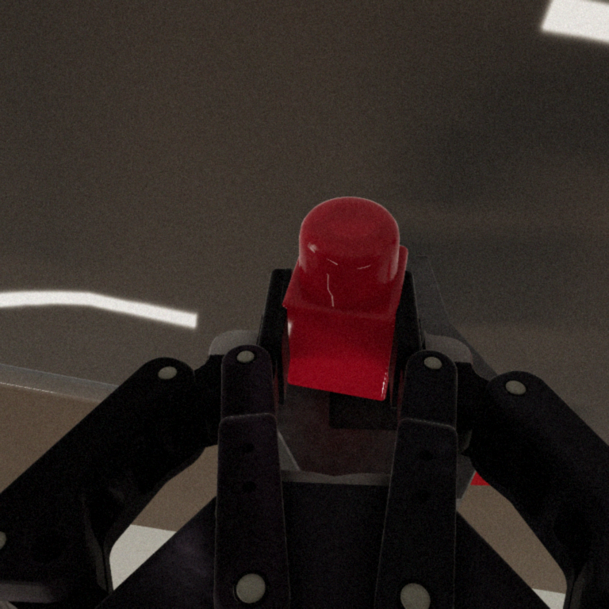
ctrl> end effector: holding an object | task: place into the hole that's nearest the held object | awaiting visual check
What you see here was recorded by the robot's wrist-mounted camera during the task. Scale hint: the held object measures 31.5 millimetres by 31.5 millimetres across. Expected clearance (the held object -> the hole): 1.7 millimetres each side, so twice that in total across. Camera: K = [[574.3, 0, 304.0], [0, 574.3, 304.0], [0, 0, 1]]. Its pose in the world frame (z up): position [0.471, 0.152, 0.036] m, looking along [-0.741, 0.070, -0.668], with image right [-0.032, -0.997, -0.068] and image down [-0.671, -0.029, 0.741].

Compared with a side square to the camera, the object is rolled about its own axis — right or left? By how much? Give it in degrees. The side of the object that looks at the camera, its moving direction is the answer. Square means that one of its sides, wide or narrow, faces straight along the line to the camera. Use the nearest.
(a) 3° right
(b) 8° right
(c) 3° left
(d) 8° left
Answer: d

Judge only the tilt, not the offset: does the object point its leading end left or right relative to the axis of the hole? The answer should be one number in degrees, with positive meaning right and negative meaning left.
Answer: 0
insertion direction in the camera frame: [0.02, 0.67, 0.74]

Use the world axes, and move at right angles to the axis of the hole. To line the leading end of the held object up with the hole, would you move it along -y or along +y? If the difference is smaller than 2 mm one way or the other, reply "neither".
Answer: -y

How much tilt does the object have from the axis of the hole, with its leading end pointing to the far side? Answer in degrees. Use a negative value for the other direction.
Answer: 0
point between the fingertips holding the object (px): [339, 292]

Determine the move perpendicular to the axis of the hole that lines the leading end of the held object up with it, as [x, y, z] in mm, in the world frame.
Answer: [-0.2, -13.0, 2.0]

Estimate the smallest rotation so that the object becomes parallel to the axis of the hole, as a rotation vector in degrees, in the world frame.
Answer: [0, 0, 0]

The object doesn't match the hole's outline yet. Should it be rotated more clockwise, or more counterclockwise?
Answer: It should be rotated more counterclockwise.

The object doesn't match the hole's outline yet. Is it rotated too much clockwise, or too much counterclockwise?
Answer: It's rotated too much clockwise.
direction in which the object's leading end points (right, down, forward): [0.02, 0.67, 0.74]

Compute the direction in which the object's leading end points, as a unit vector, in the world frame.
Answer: [-1.00, 0.01, 0.00]

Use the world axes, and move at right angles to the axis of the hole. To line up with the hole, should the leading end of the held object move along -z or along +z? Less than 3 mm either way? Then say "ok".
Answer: ok
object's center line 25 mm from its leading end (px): [346, 303]
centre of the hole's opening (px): [380, 385]
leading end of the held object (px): [344, 353]

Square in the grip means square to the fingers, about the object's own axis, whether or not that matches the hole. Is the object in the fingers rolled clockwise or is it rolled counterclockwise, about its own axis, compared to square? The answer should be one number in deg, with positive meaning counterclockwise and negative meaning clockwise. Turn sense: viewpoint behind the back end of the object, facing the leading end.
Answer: -10
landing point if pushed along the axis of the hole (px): [342, 379]
